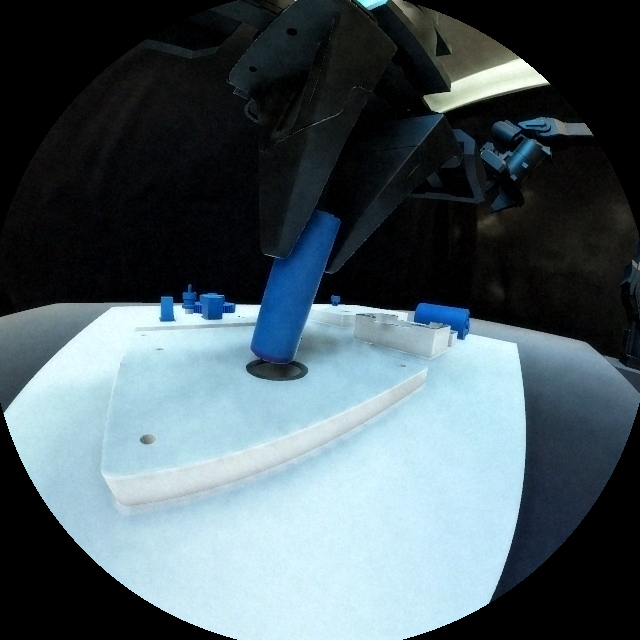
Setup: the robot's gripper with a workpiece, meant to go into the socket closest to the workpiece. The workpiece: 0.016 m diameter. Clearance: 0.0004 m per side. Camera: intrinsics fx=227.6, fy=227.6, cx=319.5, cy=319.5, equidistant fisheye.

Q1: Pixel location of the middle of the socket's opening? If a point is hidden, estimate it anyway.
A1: (277, 368)
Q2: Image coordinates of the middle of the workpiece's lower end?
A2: (272, 352)
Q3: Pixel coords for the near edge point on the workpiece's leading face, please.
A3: (270, 363)
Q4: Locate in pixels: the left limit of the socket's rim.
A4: (252, 366)
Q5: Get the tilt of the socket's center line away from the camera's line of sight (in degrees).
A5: 69°
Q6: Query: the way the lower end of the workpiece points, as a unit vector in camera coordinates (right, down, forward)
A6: [-0.32, 0.92, 0.24]
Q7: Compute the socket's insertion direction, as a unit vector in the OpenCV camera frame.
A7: [-0.08, 0.99, 0.14]
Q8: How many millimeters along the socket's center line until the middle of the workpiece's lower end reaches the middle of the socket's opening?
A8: 5 mm
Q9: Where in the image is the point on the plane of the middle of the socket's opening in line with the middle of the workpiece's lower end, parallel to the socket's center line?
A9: (271, 366)
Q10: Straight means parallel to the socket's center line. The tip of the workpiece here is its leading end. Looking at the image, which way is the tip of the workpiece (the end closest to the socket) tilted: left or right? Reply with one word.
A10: left
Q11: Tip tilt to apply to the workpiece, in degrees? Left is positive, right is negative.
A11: -13°
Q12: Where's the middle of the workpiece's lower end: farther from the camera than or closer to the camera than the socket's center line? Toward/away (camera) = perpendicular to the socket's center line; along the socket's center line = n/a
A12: Farther
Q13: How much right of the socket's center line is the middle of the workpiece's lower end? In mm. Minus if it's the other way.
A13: -2
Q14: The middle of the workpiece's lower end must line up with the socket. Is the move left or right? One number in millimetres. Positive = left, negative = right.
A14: -2
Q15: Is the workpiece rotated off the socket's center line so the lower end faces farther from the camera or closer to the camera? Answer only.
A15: Farther
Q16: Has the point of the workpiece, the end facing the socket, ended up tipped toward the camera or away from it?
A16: Away from it
